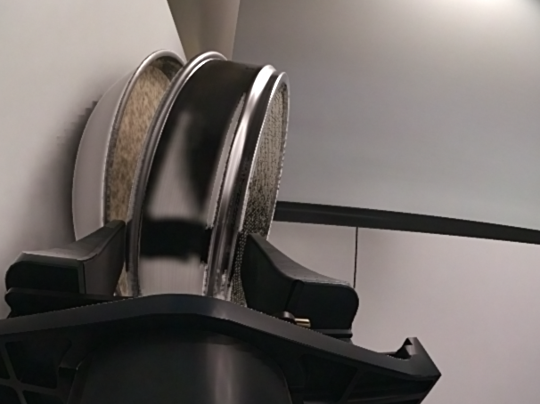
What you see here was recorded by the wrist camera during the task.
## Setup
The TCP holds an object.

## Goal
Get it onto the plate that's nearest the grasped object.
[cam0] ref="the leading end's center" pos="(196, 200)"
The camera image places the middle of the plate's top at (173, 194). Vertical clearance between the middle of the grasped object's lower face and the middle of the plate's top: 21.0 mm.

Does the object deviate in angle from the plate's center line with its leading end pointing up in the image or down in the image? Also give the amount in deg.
up, 7.3°
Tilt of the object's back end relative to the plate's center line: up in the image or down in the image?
down
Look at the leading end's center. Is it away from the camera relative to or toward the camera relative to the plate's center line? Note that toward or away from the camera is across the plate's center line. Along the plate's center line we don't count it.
toward
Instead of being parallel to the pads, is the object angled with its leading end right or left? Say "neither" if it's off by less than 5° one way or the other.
left
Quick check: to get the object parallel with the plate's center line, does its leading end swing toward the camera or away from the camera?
toward
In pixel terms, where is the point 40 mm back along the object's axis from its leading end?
(251, 211)
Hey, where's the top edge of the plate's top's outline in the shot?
(184, 60)
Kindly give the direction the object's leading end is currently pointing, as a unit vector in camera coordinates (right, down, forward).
[-0.96, -0.22, 0.20]
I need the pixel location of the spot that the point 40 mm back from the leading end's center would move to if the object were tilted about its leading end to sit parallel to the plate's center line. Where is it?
(252, 204)
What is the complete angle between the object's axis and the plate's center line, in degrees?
8.3°
